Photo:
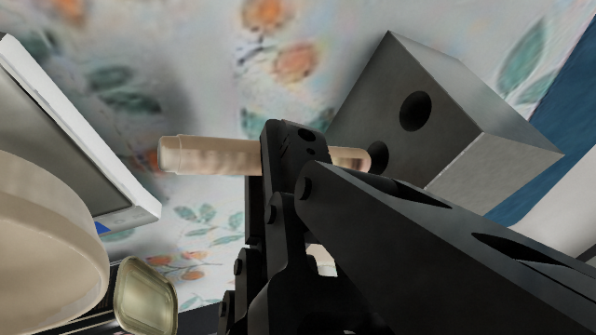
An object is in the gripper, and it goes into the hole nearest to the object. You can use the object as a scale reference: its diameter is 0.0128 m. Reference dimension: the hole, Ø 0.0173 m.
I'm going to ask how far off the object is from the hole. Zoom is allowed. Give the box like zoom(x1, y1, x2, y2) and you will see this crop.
zoom(320, 110, 440, 230)
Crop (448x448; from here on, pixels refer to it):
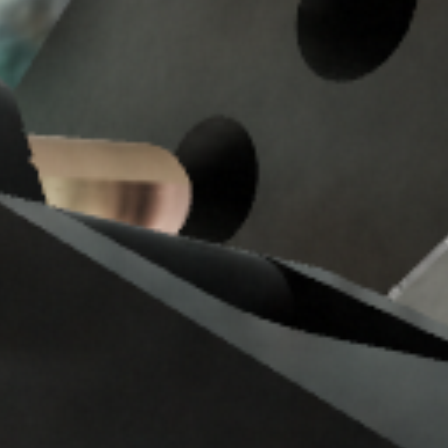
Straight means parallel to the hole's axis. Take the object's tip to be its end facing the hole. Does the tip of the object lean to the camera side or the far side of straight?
It leans to the far side, by 6.2°.
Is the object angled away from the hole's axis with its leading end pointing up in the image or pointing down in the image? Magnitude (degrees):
up, 4.7°
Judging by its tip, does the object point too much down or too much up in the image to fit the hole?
up
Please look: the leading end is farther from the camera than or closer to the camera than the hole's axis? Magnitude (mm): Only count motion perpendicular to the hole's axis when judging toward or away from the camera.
closer, 3.8 mm
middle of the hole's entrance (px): (209, 182)
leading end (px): (168, 197)
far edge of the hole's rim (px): (167, 176)
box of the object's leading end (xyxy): [138, 155, 200, 240]
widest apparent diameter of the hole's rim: 135 px
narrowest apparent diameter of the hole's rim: 90 px
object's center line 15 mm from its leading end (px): (72, 193)
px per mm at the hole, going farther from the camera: 5.2
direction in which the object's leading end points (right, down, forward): [0.85, 0.03, 0.53]
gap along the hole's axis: 9.0 mm
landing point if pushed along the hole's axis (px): (225, 207)
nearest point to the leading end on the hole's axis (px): (153, 172)
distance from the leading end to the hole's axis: 4.7 mm
